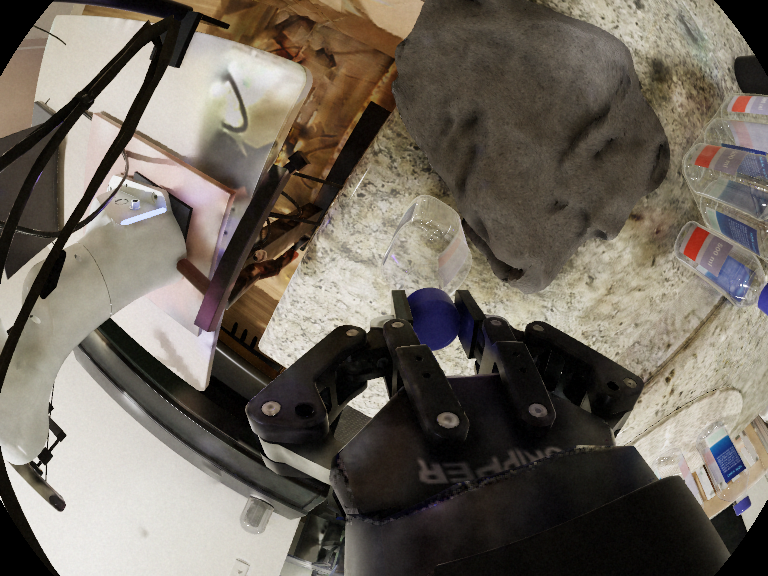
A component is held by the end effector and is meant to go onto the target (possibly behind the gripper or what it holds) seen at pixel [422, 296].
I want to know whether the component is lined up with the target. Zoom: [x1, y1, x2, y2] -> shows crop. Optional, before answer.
[370, 240, 480, 350]
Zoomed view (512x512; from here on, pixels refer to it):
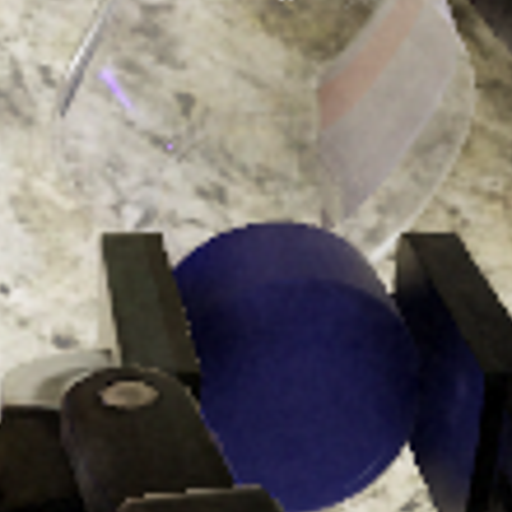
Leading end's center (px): [267, 337]
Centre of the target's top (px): [245, 262]
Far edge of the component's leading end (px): [258, 445]
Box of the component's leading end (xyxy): [141, 219, 389, 445]
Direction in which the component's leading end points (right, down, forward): [-0.05, -0.38, 0.92]
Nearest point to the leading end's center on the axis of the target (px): [239, 316]
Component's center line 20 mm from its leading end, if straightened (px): [259, 430]
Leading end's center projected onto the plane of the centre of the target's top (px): [272, 282]
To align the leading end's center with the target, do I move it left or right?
Left
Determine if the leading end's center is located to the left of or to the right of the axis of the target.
Right
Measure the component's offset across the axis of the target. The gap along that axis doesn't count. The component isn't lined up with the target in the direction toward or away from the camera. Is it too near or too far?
Too far
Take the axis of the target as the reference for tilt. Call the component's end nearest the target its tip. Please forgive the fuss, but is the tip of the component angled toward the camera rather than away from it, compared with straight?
No
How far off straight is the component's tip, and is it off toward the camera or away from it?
5°, away from the camera
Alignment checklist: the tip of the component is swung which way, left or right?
left
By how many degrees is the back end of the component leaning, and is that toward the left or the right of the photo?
12°, toward the right.
